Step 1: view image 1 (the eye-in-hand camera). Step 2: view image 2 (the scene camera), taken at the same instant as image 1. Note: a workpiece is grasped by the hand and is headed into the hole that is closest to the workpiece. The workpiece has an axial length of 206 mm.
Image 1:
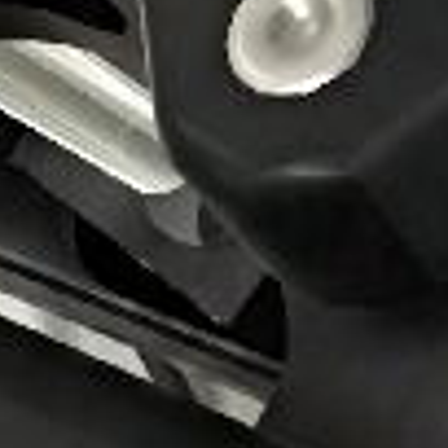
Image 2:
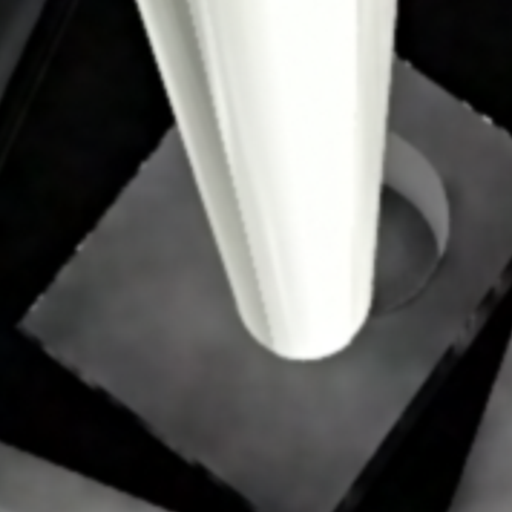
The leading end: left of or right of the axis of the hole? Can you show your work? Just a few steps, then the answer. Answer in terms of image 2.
Leading end at (304, 289), hole at (355, 218)
Gap along the axis ≈ 0.1 mm
Pushed straight in, it lands at (304, 289)
Its miss has a component of 51.4 px left
Scale that way ≈ 13.42 px/mm
Offset = 51.4 / 13.42 = 3.8 mm
Final answer: left
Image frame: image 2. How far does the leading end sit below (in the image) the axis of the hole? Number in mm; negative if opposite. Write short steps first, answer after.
Leading end at (304, 289), hole at (355, 218)
Gap along the axis ≈ 0.1 mm
Pushed straight in, it lands at (304, 289)
Its miss has a component of 71.1 px down in the image
Scale that way ≈ 13.42 px/mm
Offset = 71.1 / 13.42 = 5.3 mm
Final answer: +5.3
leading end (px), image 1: (158, 150)
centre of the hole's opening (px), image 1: (202, 182)
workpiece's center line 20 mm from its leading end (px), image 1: (100, 113)
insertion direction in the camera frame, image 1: [0.41, 0.36, 0.84]
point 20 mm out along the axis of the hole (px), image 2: (353, 161)
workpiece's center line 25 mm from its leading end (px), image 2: (296, 225)
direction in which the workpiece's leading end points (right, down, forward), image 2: [-0.01, 0.34, 0.94]
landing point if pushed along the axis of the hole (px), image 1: (158, 150)
